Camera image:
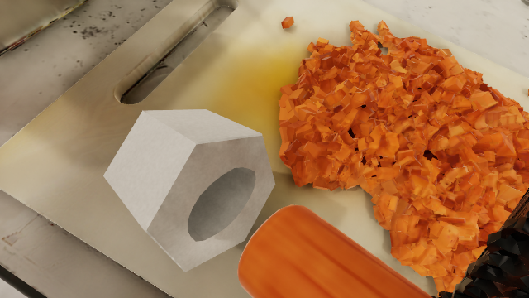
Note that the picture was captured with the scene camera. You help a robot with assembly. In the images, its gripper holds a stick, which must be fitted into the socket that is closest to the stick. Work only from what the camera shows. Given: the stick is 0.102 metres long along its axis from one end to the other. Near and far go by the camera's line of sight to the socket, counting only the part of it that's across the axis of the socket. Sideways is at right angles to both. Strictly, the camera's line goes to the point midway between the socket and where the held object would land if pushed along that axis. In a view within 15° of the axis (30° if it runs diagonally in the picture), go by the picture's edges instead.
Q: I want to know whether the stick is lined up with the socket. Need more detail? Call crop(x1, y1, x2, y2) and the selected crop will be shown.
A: crop(90, 58, 330, 298)
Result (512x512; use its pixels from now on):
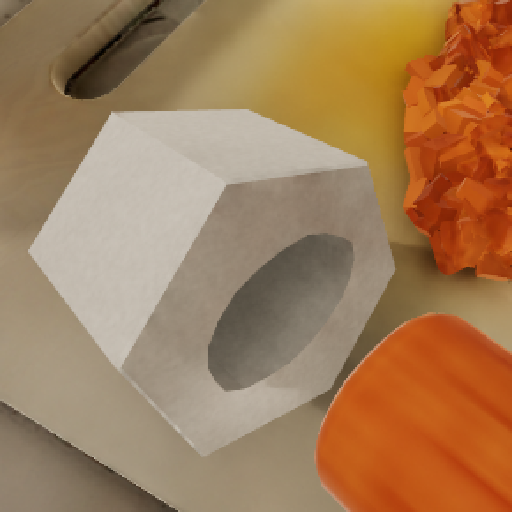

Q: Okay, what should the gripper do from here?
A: It's lined up and straight, so push it straight in.
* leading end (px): [375, 380]
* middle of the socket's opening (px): [288, 307]
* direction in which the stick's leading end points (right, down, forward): [-0.70, -0.36, 0.61]
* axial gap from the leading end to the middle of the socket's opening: 20.2 mm
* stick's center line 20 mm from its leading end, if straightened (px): [502, 480]
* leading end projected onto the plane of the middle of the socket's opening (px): [284, 309]
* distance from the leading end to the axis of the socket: 0.8 mm
